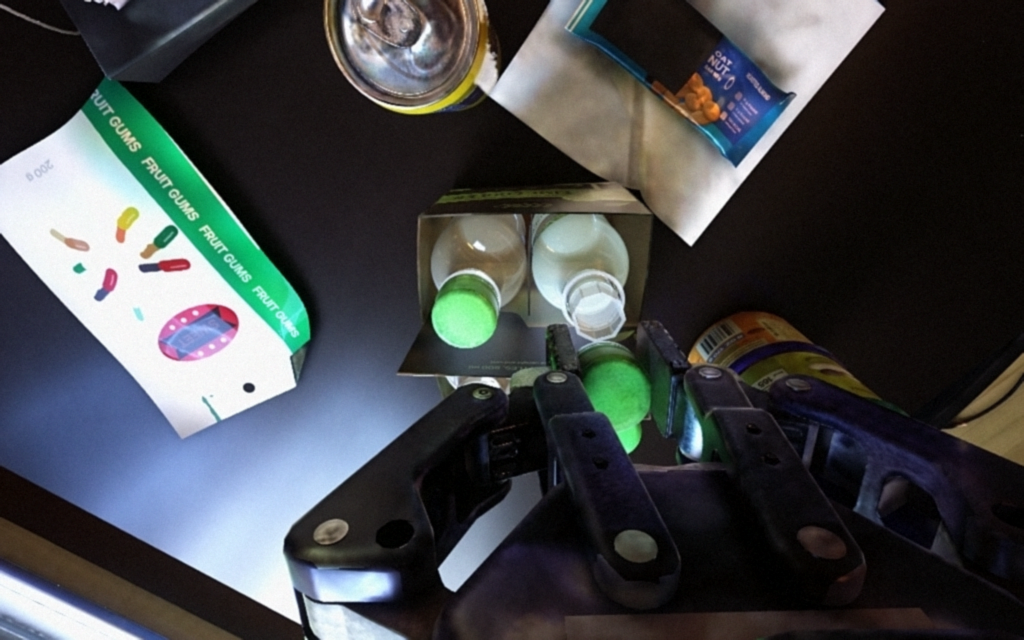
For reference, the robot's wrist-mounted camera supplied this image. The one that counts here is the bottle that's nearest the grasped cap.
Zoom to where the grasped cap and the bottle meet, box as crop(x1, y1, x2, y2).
crop(540, 270, 720, 450)
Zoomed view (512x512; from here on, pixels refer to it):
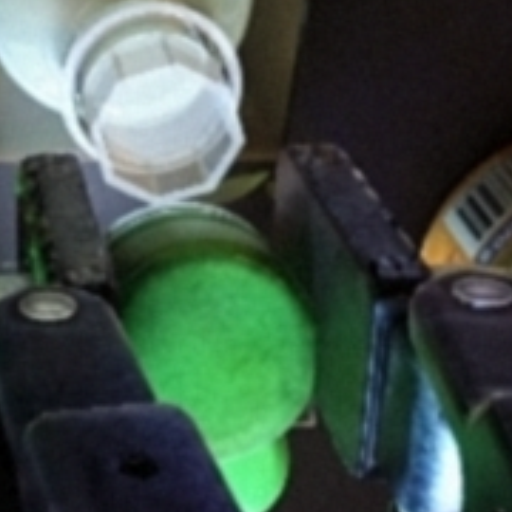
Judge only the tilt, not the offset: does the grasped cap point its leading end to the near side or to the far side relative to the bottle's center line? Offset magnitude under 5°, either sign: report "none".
Far side
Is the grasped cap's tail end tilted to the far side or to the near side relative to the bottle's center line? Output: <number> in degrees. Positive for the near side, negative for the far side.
11
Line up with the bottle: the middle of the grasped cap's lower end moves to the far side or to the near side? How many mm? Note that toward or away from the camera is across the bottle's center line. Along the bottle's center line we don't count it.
7.6 mm to the near side
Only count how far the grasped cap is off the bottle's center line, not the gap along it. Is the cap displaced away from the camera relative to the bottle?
Yes
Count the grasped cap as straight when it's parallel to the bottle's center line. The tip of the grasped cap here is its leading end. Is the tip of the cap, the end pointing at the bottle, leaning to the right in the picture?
No
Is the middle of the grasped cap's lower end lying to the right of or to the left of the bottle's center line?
Left
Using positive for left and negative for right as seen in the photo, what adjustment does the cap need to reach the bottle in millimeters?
-5.3 mm
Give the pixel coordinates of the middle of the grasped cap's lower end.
[177, 309]
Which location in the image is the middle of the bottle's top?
[166, 135]
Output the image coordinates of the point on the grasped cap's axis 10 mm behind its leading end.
[193, 335]
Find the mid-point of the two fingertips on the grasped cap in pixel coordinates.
[178, 224]
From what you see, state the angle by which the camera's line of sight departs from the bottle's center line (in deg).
24
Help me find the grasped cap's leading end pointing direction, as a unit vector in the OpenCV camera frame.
[0.00, -0.18, 0.98]
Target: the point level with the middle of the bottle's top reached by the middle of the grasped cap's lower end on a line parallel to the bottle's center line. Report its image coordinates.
[144, 195]
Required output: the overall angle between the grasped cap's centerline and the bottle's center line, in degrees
12
